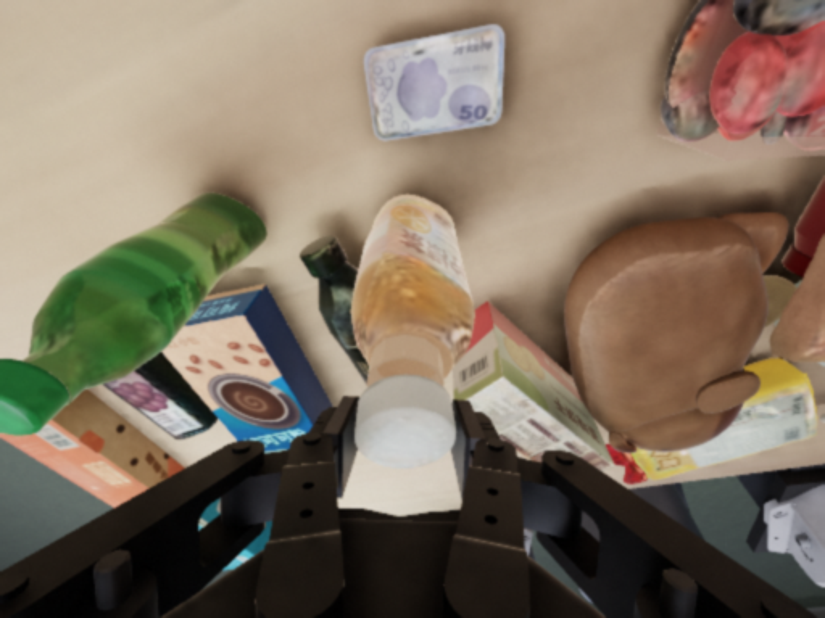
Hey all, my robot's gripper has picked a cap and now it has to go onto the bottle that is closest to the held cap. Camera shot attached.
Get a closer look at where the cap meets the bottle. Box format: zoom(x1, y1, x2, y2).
zoom(300, 290, 470, 460)
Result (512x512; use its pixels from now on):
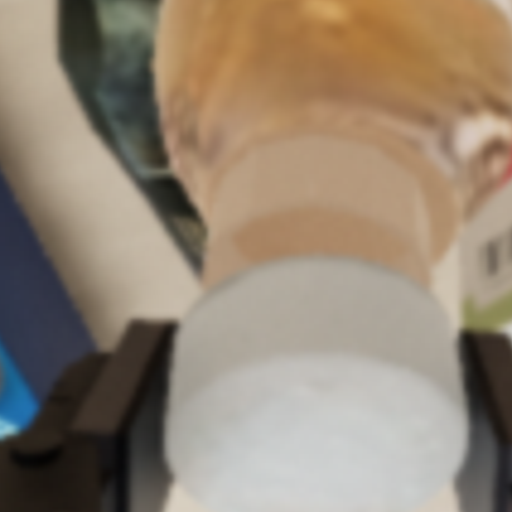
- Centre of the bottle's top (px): (315, 284)
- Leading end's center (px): (314, 349)
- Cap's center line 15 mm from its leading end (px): (317, 444)
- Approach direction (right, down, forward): [0.04, -0.58, 0.81]
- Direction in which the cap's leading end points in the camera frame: [-0.04, -0.59, 0.81]
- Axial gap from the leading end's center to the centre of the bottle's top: 0.009 m
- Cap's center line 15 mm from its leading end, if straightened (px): (307, 443)
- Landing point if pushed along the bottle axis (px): (318, 301)
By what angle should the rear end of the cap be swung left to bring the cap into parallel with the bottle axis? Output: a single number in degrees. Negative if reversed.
5
